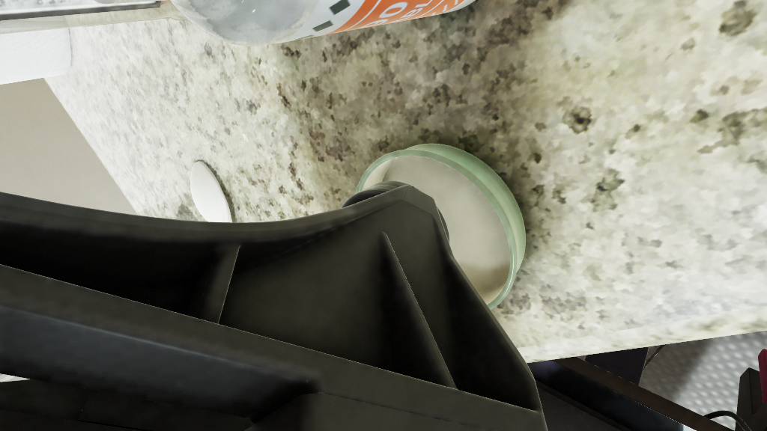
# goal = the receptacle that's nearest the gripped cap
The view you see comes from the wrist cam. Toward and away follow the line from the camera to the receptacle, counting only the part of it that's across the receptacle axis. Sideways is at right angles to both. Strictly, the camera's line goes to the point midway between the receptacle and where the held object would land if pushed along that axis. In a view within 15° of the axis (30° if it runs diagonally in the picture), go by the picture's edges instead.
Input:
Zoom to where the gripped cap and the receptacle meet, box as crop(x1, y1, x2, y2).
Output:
crop(220, 20, 630, 430)
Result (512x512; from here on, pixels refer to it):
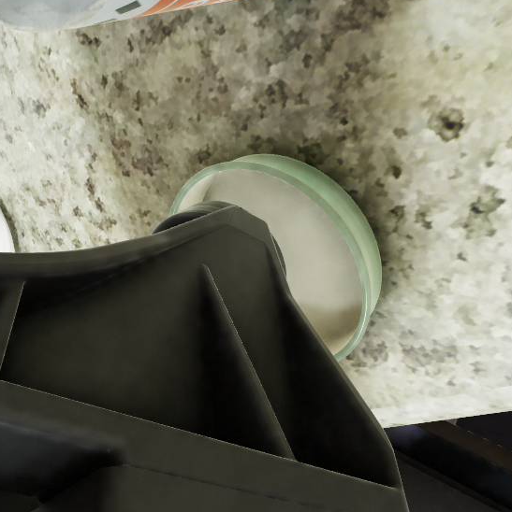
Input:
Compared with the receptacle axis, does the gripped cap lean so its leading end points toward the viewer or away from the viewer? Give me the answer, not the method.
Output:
Away
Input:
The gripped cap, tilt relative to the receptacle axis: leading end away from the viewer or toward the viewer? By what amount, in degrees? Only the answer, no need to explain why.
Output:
Away, 9°
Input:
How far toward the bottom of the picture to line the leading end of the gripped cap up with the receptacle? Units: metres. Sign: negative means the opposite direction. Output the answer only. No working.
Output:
0.0083
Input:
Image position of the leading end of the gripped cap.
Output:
x=223, y=265
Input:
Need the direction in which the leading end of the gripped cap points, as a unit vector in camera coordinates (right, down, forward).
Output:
[0.51, -0.34, 0.79]
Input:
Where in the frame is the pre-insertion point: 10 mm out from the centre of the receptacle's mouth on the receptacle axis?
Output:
x=238, y=289
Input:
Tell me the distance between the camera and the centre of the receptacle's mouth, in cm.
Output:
16.6 cm
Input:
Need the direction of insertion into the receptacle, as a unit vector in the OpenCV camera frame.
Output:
[0.60, -0.42, 0.68]
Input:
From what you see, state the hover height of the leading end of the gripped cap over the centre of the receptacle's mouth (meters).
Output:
0.0125 m
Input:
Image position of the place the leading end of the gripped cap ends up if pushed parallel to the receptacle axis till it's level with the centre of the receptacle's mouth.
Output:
x=246, y=247
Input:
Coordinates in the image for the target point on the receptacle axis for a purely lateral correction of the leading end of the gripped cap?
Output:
x=233, y=293
